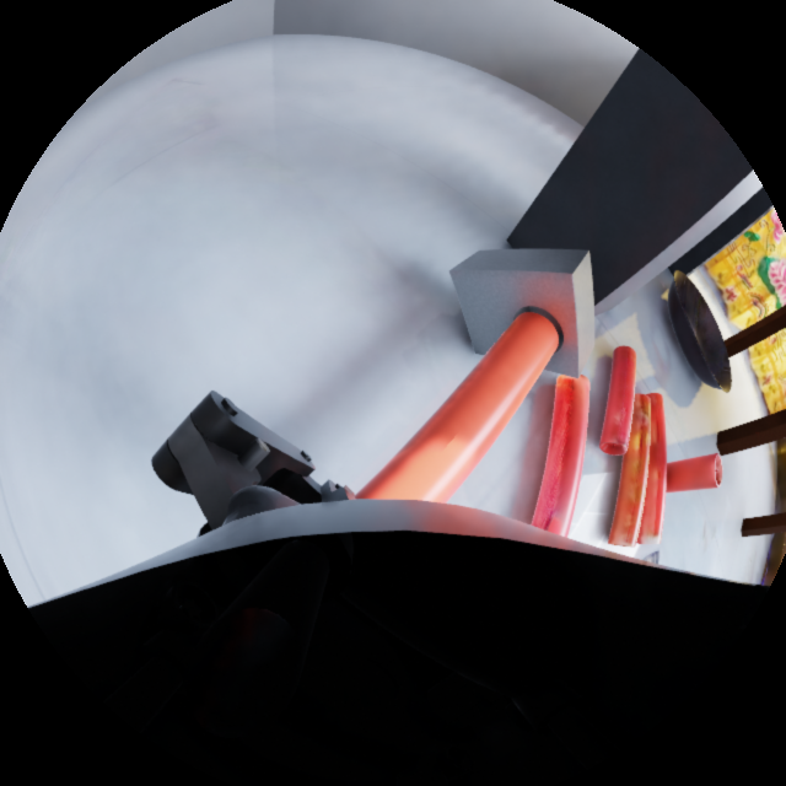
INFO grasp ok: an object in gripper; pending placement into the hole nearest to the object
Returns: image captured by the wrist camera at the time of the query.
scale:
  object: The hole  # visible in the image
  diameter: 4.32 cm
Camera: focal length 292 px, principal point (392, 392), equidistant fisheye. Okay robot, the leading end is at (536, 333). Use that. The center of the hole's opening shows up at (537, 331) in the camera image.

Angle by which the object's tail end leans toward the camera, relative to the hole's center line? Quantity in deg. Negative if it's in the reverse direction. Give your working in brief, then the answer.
Leading end at (536, 333)
50 mm back along its center line: (505, 374)
If it were straight, that would be at (505, 373)
The difference has a component of 1.0 px away from the camera
At about 0.93 px/mm, that's 1.0 / 0.93 = 1.1 mm
Its tail end leans asin(1.1 / 50) = 1° that way, so its leading end points toward the camera
Answer: -1
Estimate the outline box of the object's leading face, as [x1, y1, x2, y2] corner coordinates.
[514, 311, 559, 353]
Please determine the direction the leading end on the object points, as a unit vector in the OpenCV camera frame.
[0.68, -0.65, 0.33]
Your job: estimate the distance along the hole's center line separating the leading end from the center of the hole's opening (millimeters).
0.5 mm
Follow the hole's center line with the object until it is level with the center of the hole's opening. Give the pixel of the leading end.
(536, 333)
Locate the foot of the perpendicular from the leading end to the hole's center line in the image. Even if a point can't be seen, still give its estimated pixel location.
(537, 331)
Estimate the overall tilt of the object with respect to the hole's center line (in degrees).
1°
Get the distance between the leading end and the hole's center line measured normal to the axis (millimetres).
2.0 mm
